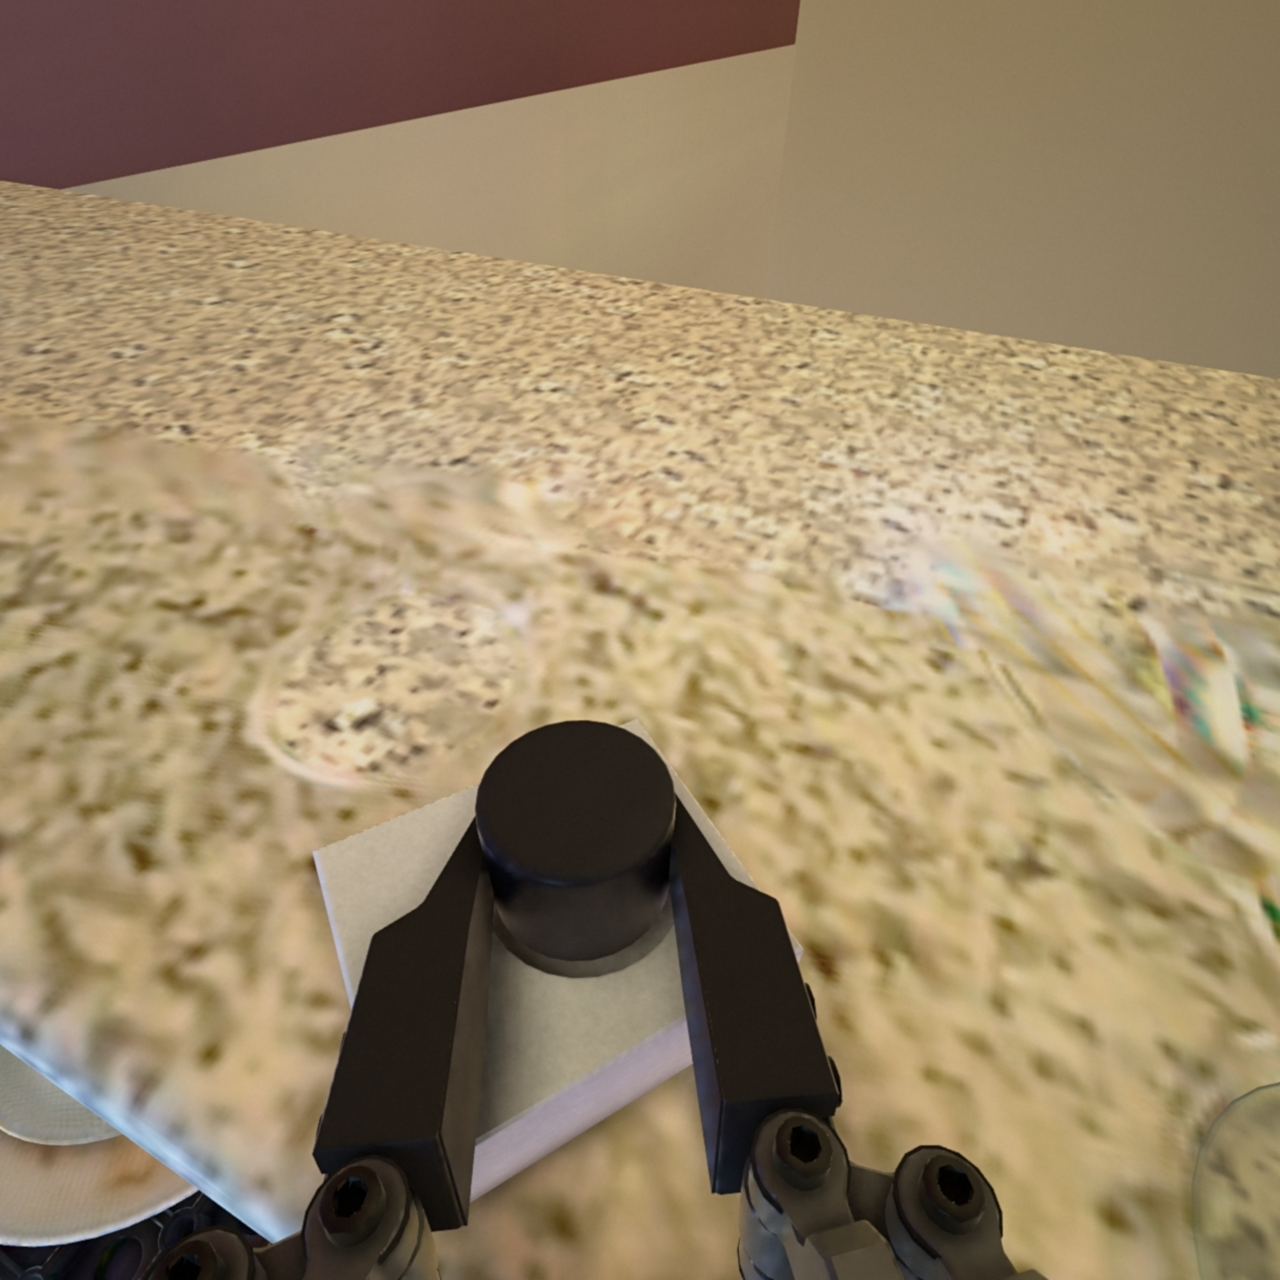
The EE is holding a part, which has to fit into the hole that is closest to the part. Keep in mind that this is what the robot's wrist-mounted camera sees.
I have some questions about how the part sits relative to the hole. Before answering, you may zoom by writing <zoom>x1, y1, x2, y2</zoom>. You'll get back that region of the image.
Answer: <zoom>320, 720, 740, 1140</zoom>
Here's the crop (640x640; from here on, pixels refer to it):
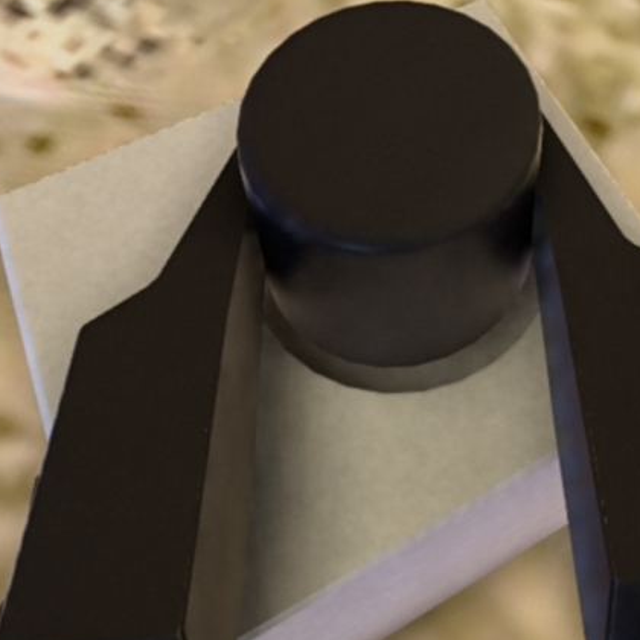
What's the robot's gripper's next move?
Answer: It's lined up and straight, so guide it straight in.
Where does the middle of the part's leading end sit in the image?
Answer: (399, 234)
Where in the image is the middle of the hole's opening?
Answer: (403, 236)
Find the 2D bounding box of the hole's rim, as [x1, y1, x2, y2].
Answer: [248, 109, 555, 392]
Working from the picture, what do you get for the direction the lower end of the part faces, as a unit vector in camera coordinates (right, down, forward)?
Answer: [-0.01, 0.75, 0.66]
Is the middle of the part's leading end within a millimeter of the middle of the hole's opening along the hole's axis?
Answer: yes
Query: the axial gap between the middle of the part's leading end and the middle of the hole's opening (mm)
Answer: 0.6 mm
